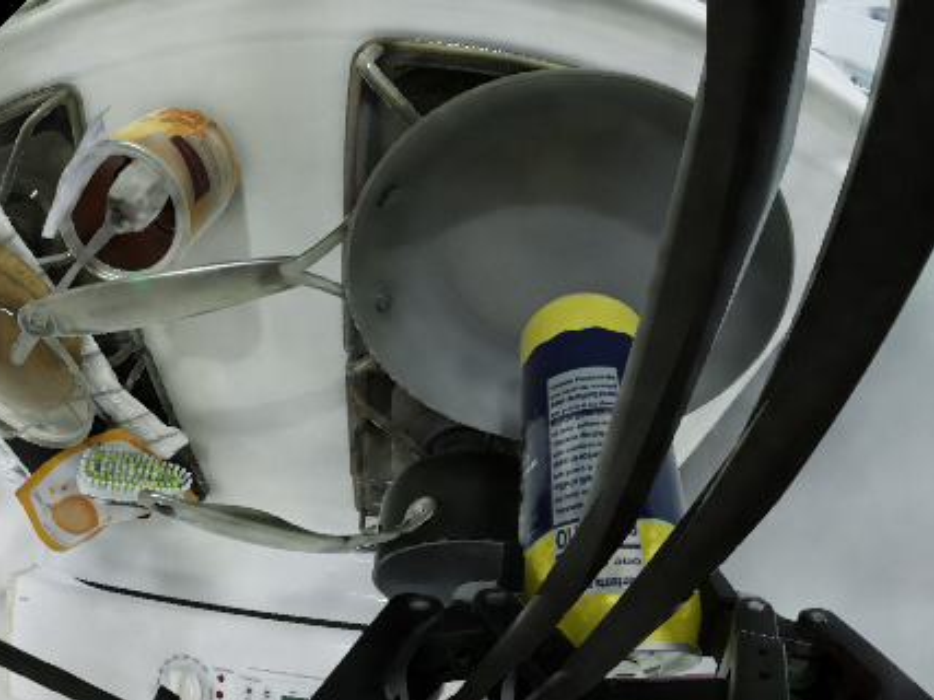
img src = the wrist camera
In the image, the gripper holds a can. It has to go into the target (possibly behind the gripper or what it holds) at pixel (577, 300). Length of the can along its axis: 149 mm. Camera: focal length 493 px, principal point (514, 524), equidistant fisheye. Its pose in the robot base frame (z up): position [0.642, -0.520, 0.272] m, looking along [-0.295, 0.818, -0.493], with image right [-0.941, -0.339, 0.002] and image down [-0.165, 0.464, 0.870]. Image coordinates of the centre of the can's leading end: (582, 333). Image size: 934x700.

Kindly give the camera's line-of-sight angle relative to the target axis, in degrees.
34.9°

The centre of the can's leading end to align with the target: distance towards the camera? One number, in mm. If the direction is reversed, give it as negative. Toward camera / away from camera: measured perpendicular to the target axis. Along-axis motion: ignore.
14.8

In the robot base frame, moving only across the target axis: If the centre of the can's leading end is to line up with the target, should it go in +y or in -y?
-y

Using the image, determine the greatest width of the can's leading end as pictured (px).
106 px

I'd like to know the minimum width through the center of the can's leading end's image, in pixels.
80 px

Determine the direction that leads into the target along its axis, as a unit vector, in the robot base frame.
[0.00, 0.00, -1.00]

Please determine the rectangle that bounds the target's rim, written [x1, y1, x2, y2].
[349, 75, 789, 440]

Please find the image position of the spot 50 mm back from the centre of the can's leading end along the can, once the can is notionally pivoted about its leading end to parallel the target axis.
(594, 413)

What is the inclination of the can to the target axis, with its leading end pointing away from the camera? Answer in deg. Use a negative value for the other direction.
-1.2

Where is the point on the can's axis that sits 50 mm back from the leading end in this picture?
(593, 415)

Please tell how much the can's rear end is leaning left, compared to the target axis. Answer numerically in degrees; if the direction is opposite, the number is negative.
0.9

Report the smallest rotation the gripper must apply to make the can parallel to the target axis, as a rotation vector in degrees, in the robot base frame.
[1, 0, 0]

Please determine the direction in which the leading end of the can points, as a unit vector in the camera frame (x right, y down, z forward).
[0.01, -0.88, 0.47]

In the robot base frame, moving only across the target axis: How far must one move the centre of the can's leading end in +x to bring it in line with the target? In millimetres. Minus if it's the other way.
7.9

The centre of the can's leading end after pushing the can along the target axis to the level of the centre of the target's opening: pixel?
(581, 325)

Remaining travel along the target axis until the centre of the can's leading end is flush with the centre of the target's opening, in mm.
6.3 mm
